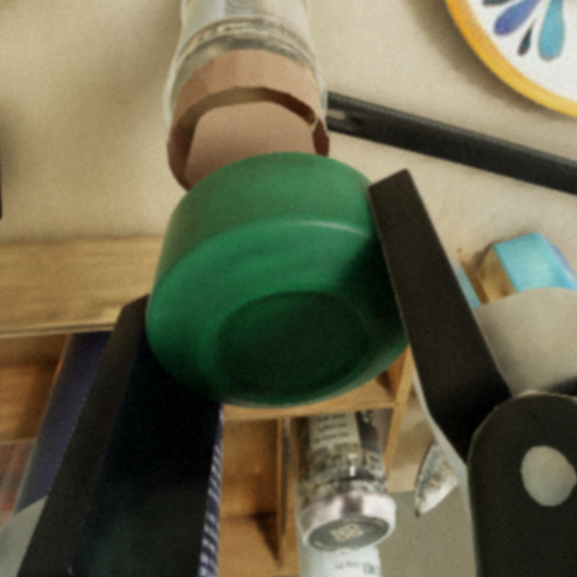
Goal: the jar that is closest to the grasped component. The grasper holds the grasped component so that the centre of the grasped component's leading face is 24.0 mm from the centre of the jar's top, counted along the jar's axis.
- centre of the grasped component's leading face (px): (281, 244)
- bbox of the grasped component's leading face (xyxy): [164, 150, 391, 321]
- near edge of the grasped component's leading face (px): (277, 150)
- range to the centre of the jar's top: 11.1 cm
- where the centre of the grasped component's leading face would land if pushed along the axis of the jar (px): (273, 155)
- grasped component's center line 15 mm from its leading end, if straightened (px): (287, 324)
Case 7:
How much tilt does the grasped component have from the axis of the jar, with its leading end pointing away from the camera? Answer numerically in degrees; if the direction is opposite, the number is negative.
4
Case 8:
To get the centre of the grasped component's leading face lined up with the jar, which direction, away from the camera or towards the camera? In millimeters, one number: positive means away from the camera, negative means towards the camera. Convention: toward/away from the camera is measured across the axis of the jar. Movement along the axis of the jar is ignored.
0
